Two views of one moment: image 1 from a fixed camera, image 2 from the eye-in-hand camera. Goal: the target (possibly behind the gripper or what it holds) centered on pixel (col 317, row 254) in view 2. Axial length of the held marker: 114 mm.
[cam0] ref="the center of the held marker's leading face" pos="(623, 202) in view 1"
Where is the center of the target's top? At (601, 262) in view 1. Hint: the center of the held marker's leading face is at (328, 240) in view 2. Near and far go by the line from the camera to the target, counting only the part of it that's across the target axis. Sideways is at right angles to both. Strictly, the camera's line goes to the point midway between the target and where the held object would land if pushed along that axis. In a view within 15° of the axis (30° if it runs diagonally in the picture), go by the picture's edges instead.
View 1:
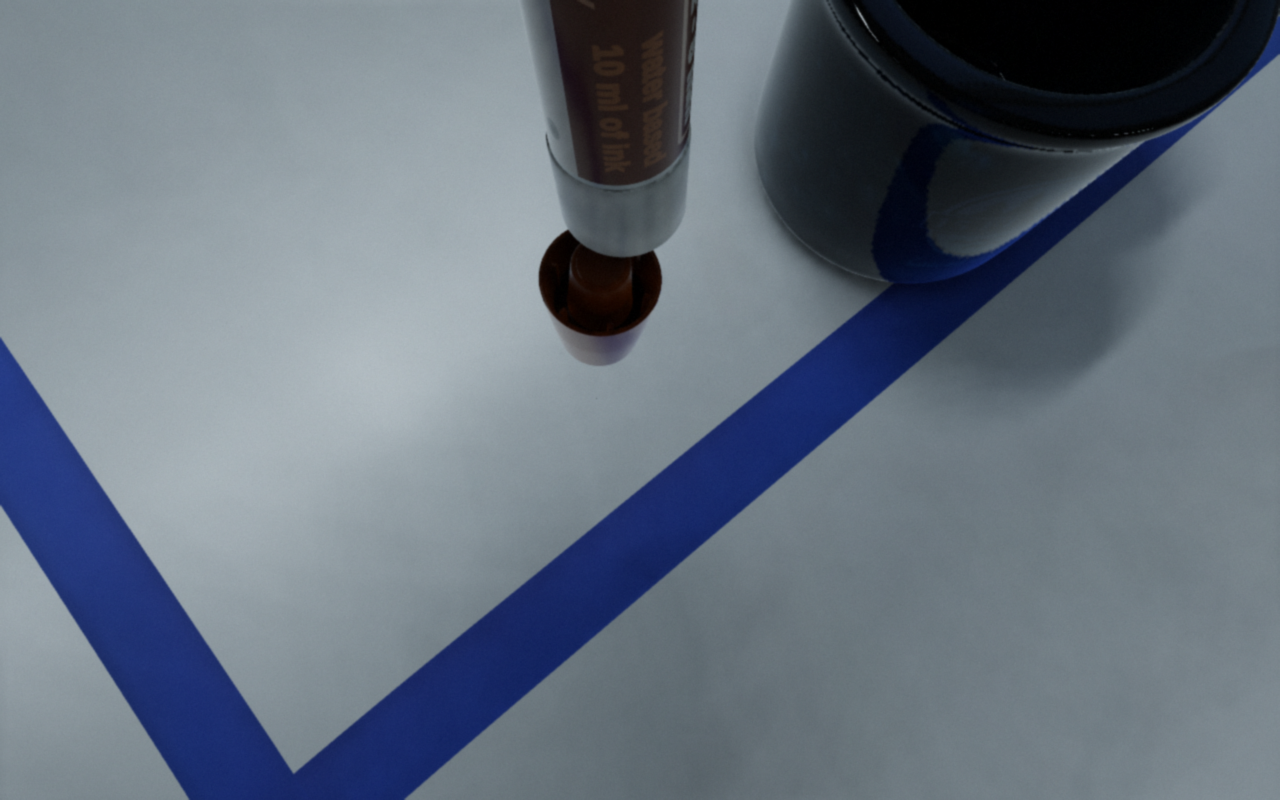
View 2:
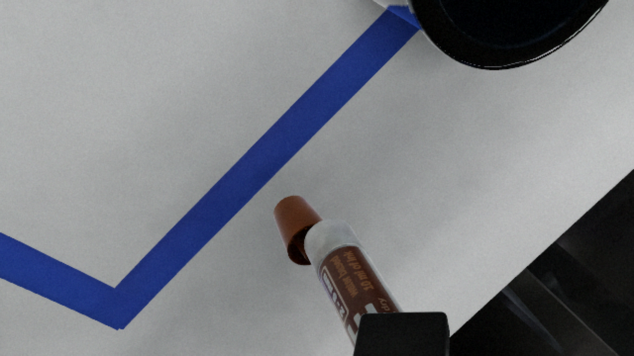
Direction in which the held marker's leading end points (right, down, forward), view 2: [-0.29, -0.45, 0.85]
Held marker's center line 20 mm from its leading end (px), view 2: (347, 274)
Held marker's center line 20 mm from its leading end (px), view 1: (616, 107)

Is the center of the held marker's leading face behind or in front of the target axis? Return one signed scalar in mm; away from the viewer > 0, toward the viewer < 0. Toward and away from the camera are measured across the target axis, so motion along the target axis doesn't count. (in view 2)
-6.0

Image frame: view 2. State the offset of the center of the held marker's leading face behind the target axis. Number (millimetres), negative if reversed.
-6.0

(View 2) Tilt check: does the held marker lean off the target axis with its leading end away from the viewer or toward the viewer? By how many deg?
5.7° away

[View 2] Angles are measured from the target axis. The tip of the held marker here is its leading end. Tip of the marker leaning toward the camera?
No
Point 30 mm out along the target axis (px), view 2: (352, 311)
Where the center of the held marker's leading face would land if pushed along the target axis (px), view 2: (325, 234)
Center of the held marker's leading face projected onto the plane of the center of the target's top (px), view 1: (622, 212)

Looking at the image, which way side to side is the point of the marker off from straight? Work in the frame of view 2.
Right
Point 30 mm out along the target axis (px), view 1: (603, 144)

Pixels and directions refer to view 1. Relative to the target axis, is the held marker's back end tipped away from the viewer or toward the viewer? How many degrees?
4.1° away

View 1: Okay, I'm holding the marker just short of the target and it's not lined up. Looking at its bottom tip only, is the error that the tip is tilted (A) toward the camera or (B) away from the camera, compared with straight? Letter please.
A

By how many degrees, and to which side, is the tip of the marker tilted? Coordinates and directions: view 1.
4.6° to the right
